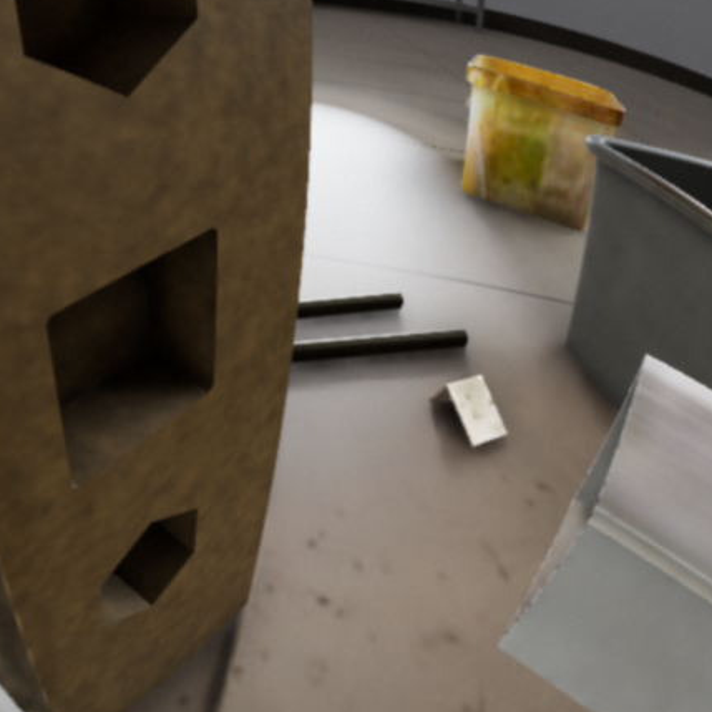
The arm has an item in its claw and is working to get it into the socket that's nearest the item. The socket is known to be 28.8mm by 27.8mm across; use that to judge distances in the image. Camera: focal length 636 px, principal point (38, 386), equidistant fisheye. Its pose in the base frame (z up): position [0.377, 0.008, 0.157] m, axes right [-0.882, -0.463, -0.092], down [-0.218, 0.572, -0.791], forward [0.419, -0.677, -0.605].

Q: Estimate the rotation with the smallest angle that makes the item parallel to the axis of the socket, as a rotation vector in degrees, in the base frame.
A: [-1, -1, 1]
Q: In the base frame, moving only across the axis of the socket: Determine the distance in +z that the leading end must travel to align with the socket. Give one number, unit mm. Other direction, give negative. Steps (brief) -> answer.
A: Move down in the image ≈ 10.2 mm, along [0.27, 0.59, -0.76]
Move away from the camera ≈ -0.1 mm, along [-0.32, -0.69, -0.65]
z: 10.2 × -0.76 + -0.1 × -0.65 = -7.7 mm
Answer: -7.7
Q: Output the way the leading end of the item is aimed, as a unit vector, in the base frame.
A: [0.90, -0.43, -0.02]
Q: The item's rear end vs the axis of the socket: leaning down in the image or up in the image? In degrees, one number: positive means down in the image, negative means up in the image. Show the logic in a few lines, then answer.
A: Leading end at (581, 504)
10 mm back along its center line: (659, 553)
If it were straight, that would be at (658, 554)
The difference has a component of 0.9 px up in the image
At about 10.7 px/mm, that's 0.9 / 10.7 = 0.1 mm
Its rear end leans asin(0.1 / 10) = 1° that way, so its leading end points down in the image
Answer: -1
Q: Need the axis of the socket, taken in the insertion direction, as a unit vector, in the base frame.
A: [0.91, -0.42, 0.00]
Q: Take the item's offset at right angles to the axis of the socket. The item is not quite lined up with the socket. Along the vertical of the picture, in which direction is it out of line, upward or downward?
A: Upward
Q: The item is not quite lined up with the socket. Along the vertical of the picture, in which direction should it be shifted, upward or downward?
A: Downward
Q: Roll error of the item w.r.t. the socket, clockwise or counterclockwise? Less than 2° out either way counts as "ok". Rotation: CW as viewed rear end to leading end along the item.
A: counterclockwise
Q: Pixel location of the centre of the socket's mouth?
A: (145, 360)
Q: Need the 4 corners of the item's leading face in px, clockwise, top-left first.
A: (647, 350), (593, 514), (495, 649), (573, 498)
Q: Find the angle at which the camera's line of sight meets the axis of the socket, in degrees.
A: 55°
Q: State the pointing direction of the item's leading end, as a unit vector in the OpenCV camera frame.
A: [-0.59, -0.42, 0.68]
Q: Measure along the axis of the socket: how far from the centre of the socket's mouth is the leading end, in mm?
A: 53.9 mm
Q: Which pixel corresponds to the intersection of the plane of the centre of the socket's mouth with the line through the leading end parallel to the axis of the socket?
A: (182, 289)
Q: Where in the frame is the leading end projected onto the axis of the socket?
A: (528, 597)
